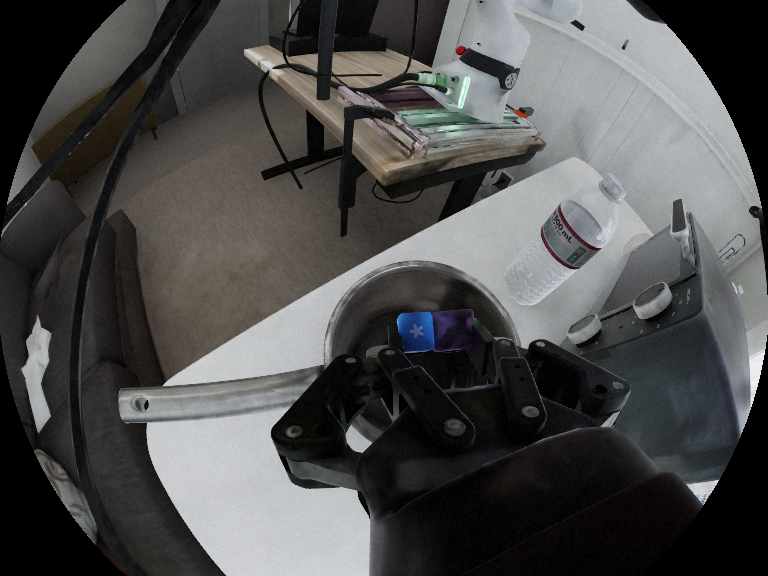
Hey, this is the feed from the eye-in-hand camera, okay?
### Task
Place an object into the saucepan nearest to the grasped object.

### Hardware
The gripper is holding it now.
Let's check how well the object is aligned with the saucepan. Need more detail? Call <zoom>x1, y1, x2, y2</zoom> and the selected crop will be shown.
<zoom>190, 140, 540, 490</zoom>
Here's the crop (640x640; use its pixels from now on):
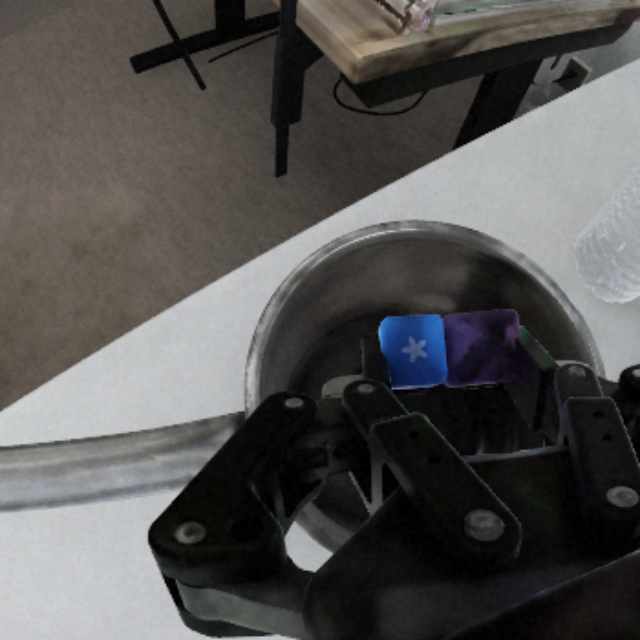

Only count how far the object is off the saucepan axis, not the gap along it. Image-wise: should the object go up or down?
Down

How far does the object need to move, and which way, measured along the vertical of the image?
8.3 mm toward the bottom

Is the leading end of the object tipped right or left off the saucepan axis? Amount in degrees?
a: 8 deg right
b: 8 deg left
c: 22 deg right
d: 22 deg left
a

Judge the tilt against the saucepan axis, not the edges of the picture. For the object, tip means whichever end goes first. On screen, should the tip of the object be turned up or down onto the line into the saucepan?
down

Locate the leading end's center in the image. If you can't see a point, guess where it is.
(438, 358)

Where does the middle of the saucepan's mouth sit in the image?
(447, 385)

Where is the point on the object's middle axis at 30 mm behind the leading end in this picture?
(454, 346)

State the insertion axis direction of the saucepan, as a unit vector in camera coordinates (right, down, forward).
[-0.14, 0.48, 0.87]

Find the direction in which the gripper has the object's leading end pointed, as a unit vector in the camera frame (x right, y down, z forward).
[0.00, 0.30, 0.95]

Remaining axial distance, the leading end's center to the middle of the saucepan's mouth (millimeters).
8.4 mm

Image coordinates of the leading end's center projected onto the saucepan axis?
(454, 379)

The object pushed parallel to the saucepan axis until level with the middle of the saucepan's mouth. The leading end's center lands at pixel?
(431, 364)
